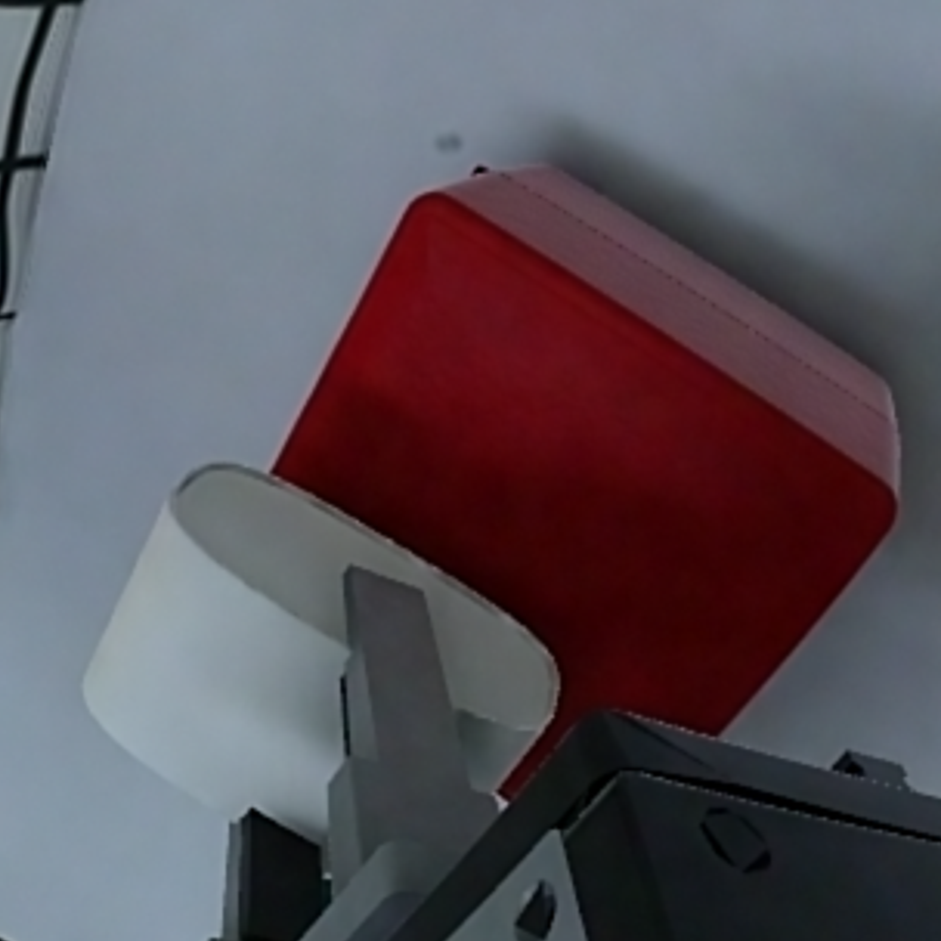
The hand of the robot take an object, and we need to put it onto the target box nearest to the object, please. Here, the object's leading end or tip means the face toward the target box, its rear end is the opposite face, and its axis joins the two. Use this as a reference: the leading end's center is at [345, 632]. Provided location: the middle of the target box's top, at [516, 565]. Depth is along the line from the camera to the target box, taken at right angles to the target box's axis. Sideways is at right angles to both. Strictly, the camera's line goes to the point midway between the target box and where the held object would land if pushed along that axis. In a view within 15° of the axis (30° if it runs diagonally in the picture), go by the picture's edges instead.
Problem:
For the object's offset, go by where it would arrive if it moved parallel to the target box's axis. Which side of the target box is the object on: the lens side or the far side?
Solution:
the far side
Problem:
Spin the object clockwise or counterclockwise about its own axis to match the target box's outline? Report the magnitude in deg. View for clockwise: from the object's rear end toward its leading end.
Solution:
0 degrees
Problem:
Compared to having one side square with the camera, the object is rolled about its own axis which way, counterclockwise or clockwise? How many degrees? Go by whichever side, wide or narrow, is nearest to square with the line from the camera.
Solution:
2 degrees clockwise
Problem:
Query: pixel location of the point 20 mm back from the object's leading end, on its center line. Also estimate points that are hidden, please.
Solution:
[312, 689]
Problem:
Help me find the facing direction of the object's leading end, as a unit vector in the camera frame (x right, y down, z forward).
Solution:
[0.32, -0.22, 0.92]
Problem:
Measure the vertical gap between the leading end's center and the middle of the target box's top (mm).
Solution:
23
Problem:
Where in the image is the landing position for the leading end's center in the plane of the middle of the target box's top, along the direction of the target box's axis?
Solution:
[395, 582]
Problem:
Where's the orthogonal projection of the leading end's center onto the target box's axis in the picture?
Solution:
[475, 617]
